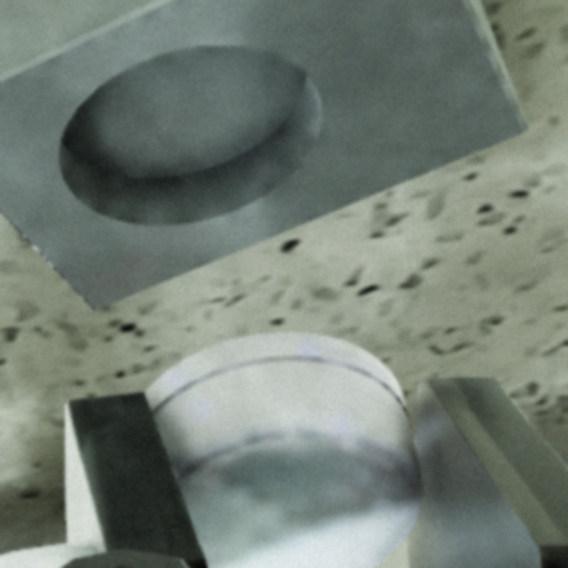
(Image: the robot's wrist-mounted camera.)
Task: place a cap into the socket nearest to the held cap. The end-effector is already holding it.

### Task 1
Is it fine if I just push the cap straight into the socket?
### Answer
Not yet. Swing the cap's rear end 12° farther from the camera, pivoting on its leading end. Move the cap 2 mm closer to the camera. Then slide it straight in.

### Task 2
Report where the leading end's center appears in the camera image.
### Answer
[262, 431]

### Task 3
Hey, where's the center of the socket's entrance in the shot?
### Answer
[190, 141]

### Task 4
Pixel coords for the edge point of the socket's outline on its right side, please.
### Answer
[323, 106]

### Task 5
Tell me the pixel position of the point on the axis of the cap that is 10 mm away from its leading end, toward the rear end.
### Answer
[280, 509]

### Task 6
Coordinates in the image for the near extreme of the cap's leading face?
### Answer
[238, 333]

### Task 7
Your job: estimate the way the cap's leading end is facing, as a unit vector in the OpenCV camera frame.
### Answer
[-0.08, -0.73, 0.68]

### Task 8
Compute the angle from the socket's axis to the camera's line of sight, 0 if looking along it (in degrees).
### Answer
51°

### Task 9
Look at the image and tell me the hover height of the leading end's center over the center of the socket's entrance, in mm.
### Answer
36 mm

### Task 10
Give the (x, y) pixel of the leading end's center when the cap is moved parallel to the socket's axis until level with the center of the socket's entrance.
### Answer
[195, 152]

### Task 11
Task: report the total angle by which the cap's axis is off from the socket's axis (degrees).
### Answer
12°
